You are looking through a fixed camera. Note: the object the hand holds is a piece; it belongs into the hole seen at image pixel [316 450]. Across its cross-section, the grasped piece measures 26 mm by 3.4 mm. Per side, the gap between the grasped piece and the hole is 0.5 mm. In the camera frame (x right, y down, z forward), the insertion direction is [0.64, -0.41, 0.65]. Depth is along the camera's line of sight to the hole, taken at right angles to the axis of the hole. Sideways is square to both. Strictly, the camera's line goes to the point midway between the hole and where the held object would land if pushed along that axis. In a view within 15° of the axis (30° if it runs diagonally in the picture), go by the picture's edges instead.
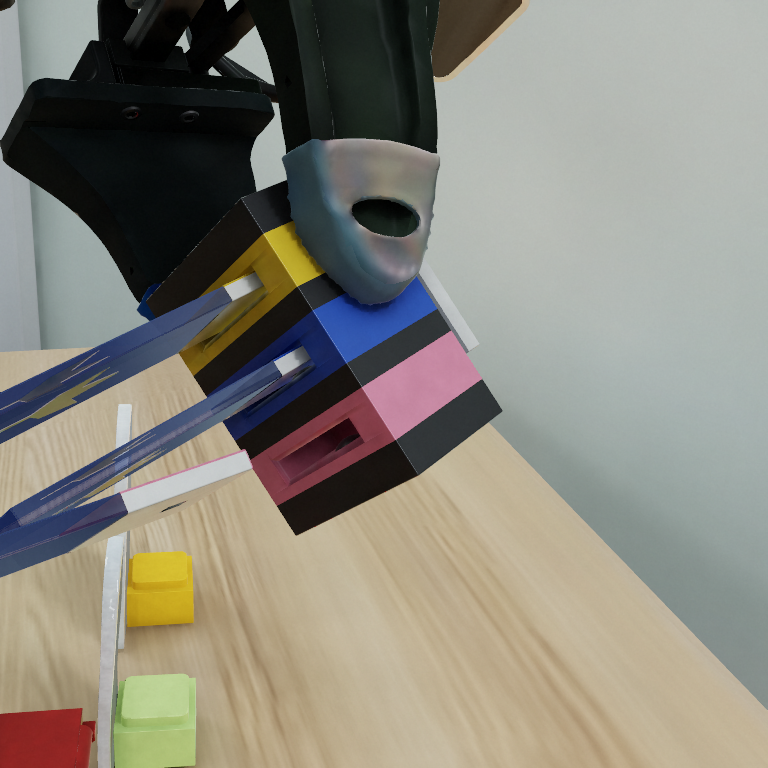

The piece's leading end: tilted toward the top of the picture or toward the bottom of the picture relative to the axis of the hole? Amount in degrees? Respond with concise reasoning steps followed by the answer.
Leading end at (213, 480)
30 mm back along its center line: (41, 542)
If it were straight, that would be at (58, 579)
The difference has a component of 39.9 px toward the top of the picture
At about 6.91 px/mm, that's 39.9 / 6.91 = 5.8 mm
Its back end leans asin(5.8 / 30) = 11° that way, so its leading end points toward the bottom of the picture
=> Down, 11 degrees

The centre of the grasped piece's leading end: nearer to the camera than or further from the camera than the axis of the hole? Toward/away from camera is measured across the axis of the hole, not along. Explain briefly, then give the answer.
Leading end at (213, 480), hole at (316, 450)
Gap along the axis ≈ 29.6 mm
Pushed straight in, it lands at (334, 403)
Its miss has a component of 40.9 px nearer to the camera
Scale that way ≈ 3.19 px/mm
Offset = 40.9 / 3.19 = 12.8 mm
=> Nearer

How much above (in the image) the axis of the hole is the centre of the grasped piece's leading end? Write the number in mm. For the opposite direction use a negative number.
5.5
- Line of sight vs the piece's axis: 60 degrees
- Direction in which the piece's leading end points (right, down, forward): [0.72, -0.24, 0.65]
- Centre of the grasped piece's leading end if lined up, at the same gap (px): (199, 528)
